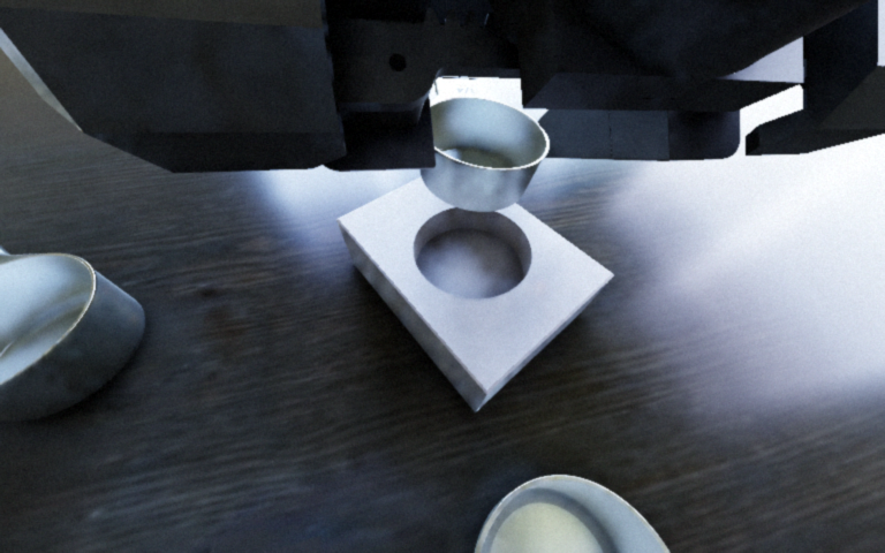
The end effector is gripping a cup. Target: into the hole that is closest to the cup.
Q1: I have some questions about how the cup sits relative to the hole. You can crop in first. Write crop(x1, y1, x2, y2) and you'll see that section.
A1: crop(360, 80, 690, 410)
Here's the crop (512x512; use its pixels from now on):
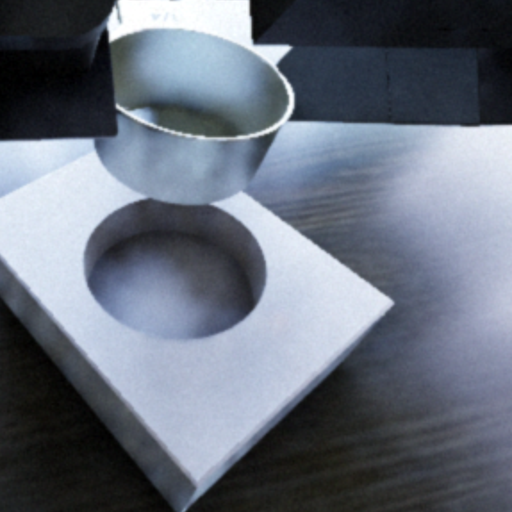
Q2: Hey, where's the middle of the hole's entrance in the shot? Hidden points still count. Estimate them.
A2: (174, 260)
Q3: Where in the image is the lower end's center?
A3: (175, 151)
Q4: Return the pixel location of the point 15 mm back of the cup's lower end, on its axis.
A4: (185, 109)
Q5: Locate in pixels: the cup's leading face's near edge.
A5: (167, 205)
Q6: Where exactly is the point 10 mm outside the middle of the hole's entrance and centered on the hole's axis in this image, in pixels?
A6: (177, 238)
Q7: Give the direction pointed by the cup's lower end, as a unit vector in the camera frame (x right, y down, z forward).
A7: [-0.12, 0.57, 0.81]
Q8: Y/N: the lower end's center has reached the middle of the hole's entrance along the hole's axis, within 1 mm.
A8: no
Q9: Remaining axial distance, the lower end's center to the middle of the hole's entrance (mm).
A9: 14 mm
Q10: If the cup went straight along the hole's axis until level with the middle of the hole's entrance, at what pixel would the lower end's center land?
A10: (171, 183)
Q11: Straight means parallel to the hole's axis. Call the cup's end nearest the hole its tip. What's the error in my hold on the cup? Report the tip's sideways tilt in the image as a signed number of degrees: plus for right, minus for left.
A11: -5.7°
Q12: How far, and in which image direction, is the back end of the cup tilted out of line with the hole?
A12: 5.7° to the right
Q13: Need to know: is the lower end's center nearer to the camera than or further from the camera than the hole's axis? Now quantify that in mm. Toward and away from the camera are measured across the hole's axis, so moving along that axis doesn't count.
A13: 35 mm further
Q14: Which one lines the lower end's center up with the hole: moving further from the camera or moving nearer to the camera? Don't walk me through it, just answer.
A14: nearer
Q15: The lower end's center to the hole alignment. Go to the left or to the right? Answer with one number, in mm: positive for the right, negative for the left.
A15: 5
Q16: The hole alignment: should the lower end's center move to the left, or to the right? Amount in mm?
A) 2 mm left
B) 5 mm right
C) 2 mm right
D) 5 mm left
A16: B
